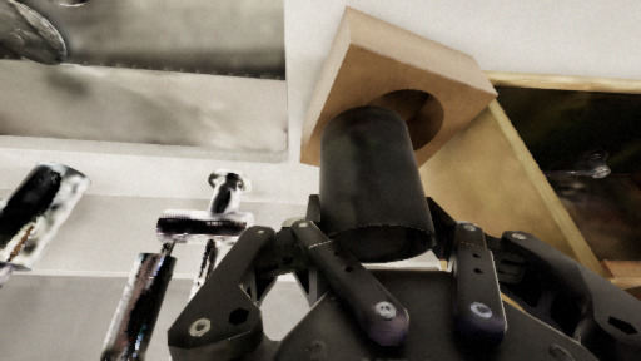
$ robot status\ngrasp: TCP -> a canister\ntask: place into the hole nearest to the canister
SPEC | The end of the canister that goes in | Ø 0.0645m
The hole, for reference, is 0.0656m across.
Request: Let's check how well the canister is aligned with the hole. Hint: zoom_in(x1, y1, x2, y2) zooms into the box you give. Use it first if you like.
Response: zoom_in(210, 0, 510, 300)
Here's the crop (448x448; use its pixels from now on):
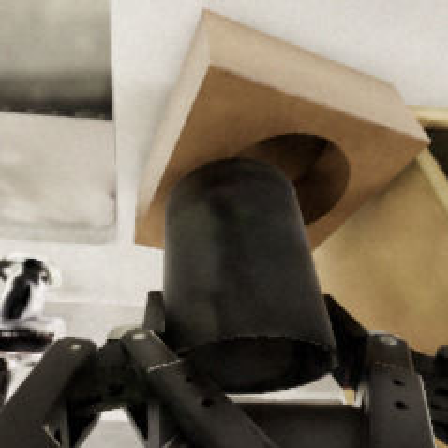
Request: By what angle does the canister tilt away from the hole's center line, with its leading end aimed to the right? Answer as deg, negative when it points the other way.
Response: 0.7
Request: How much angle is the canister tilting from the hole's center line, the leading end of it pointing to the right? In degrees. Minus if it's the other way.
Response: 0.7
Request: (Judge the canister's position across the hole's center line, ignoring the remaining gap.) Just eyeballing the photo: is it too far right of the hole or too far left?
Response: It's too far left.
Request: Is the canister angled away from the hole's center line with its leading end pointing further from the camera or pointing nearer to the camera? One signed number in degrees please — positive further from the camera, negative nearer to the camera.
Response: -0.6
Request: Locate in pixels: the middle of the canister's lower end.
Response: (228,207)
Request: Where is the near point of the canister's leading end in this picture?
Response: (215,157)
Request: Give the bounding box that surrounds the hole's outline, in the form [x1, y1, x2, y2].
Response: [210, 133, 349, 236]
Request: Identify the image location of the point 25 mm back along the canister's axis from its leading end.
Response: (232,246)
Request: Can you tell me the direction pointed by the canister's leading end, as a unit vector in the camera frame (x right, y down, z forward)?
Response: [0.01, -0.83, 0.56]
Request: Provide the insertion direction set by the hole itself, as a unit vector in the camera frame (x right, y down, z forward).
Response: [0.00, -0.82, 0.57]
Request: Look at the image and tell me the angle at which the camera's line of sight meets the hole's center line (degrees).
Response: 45.5
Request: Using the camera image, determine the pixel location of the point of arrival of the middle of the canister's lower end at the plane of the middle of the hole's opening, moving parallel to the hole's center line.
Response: (228,204)
